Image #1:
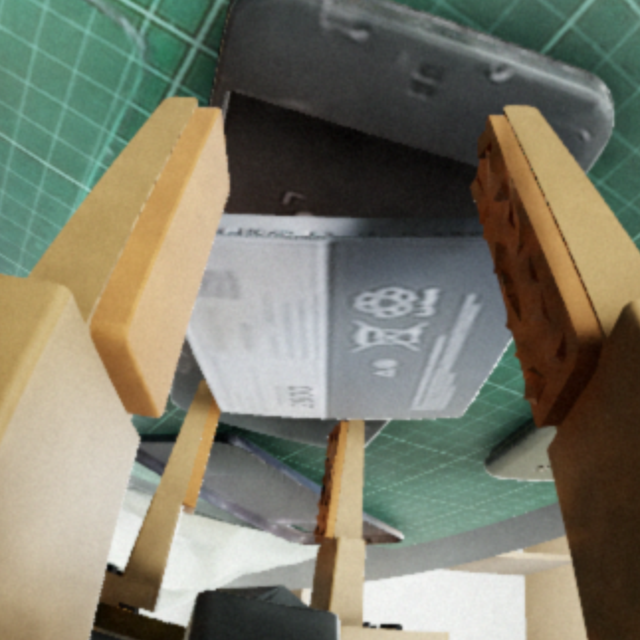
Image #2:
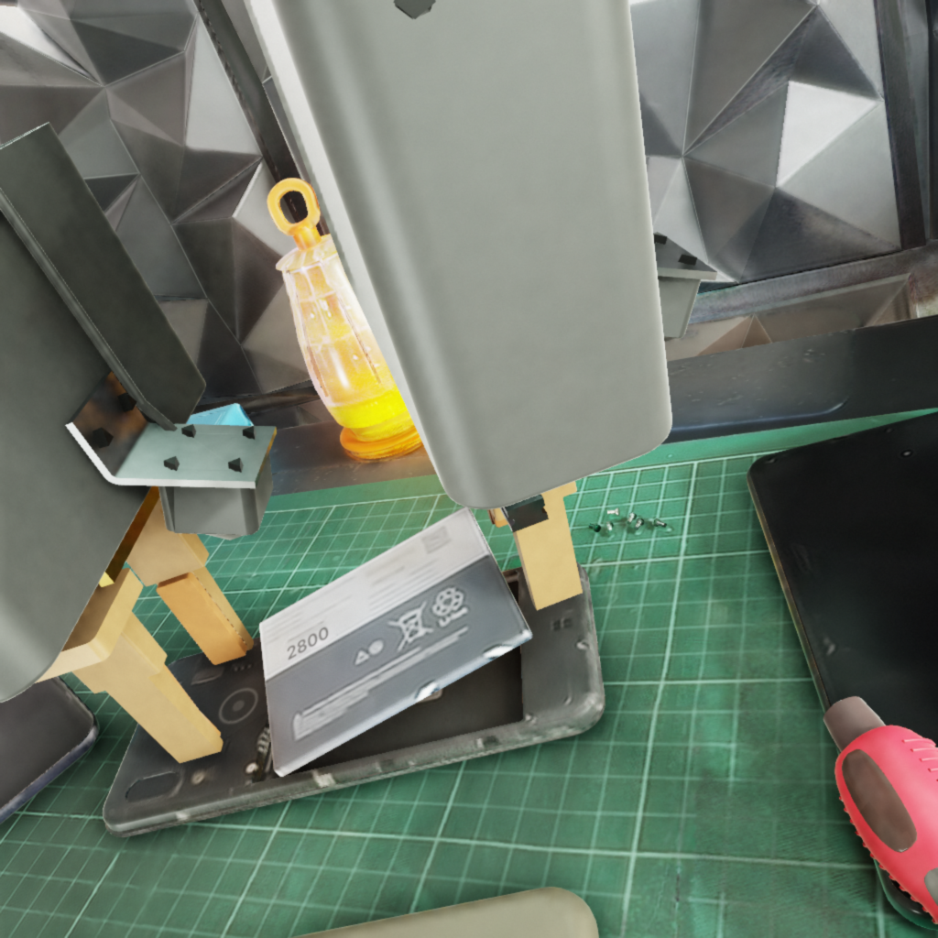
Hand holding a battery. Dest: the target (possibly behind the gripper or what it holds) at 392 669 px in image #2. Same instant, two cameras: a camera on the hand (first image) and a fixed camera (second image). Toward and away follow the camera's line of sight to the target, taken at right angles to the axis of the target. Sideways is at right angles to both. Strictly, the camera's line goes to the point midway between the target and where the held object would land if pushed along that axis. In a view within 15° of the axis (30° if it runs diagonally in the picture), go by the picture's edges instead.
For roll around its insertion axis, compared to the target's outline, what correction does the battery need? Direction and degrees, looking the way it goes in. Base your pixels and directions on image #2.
Clockwise 14°

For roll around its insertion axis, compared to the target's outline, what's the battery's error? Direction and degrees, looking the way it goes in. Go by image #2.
Counterclockwise 14°

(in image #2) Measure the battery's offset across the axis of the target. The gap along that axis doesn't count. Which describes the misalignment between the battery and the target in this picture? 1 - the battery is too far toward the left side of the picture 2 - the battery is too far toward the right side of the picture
2

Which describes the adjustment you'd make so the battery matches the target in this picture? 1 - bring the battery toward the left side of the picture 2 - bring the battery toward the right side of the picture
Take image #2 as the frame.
1

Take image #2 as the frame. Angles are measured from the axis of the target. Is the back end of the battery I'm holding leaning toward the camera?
Yes.

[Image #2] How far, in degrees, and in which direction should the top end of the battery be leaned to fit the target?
8° to the right

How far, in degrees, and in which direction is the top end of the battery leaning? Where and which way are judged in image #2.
8° to the left

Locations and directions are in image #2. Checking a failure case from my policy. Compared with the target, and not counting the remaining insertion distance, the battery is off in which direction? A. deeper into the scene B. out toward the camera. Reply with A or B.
B

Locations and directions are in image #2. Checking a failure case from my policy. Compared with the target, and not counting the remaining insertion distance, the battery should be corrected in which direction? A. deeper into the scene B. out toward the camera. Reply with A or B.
A

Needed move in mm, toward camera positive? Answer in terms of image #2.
-4.2 mm
